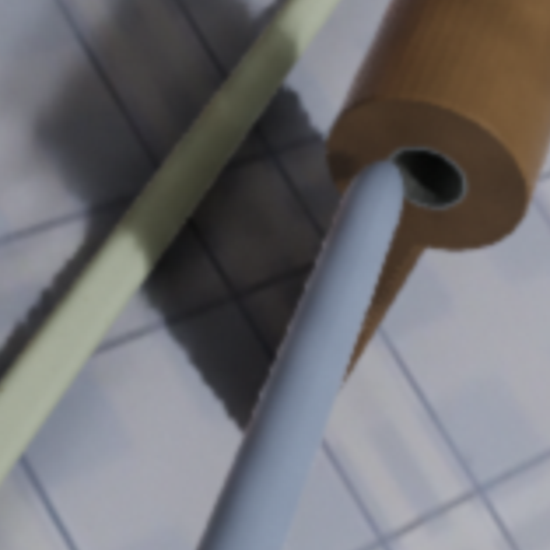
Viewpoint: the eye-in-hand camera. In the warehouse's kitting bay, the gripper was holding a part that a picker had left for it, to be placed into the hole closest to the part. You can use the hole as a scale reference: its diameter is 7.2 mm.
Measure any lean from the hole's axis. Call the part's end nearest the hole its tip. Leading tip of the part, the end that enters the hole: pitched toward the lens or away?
Away

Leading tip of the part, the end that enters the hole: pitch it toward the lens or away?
Toward the lens

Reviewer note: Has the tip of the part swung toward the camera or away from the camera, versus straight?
The tip has swung 14° away from the camera.

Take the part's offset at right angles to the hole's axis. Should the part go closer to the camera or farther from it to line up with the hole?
Farther

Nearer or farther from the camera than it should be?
nearer

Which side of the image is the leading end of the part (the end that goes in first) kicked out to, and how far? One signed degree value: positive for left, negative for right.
2°

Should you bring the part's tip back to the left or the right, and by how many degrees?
The right, 2°

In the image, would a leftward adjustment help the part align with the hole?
No

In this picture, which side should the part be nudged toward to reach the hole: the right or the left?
It should be nudged toward the right.

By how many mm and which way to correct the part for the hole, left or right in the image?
3.7 mm right
